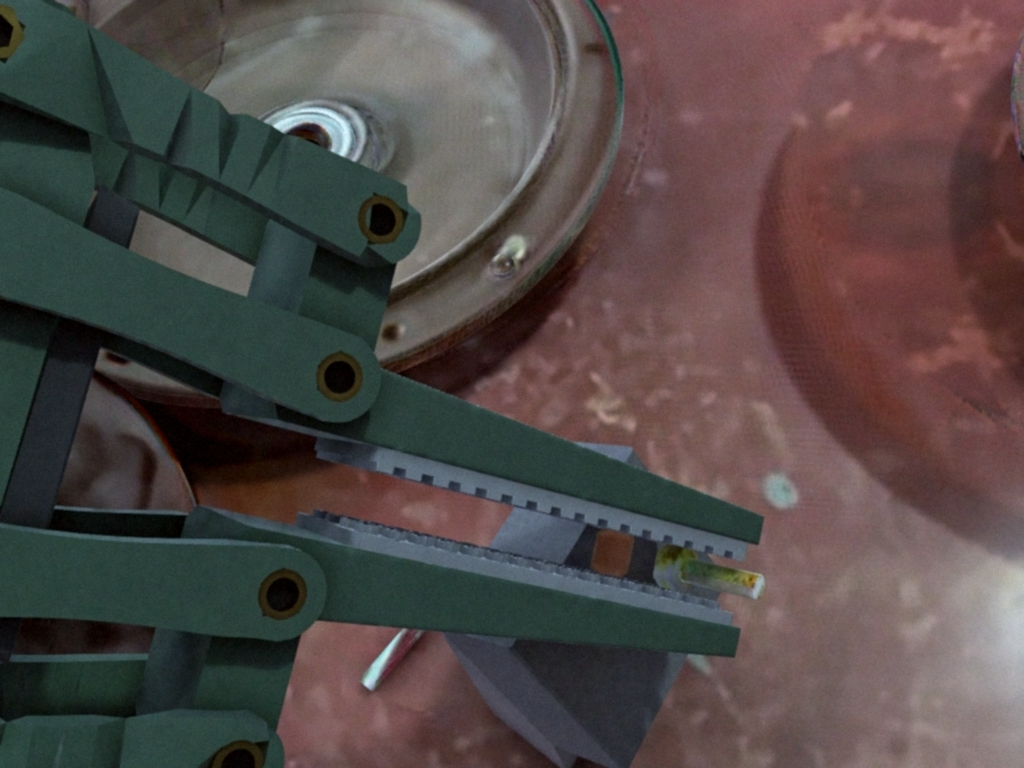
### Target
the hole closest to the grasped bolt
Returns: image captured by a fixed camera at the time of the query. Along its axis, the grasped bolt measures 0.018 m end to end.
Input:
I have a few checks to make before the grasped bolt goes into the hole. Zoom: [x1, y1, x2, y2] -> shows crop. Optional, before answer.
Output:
[560, 420, 860, 720]
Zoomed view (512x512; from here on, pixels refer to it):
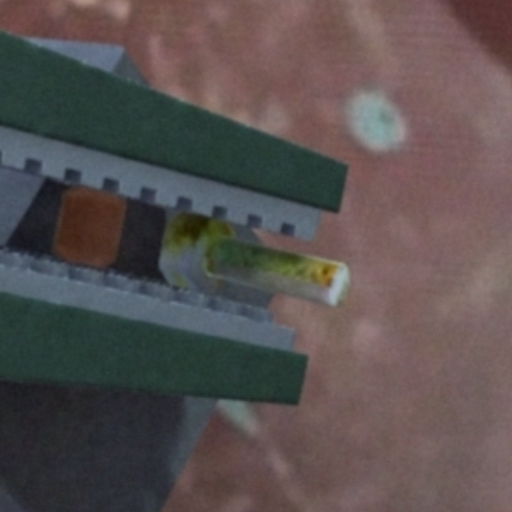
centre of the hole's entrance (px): (89, 226)
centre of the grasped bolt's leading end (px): (180, 247)
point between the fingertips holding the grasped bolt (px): (216, 257)
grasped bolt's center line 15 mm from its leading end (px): (317, 273)
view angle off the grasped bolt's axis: 59°
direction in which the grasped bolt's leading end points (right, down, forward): [-0.76, -0.06, 0.65]
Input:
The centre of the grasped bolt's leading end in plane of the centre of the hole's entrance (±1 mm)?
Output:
no
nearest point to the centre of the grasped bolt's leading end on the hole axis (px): (177, 243)
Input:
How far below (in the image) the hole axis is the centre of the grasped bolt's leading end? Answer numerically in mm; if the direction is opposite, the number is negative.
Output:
0
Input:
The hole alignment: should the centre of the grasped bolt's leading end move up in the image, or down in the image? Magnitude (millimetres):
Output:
0 mm
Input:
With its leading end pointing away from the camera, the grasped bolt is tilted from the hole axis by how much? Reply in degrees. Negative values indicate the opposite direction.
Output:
-7
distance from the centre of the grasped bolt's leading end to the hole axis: 1 mm
